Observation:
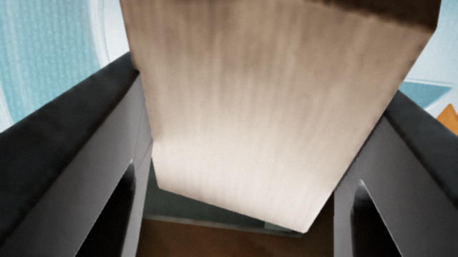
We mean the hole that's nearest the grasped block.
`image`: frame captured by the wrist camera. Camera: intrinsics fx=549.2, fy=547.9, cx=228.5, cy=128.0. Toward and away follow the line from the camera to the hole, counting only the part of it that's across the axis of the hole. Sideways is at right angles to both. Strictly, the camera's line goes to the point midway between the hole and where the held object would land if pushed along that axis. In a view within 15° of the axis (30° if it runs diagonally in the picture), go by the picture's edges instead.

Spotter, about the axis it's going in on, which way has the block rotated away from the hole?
Clockwise
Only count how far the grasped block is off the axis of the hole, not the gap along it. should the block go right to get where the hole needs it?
no
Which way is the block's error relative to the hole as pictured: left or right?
Right
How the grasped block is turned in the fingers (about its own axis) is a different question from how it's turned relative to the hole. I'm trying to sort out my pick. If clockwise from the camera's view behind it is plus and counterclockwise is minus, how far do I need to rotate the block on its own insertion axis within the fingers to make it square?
-12°
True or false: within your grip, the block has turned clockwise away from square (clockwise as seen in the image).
True
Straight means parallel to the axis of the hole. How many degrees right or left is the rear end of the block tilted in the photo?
6° left.
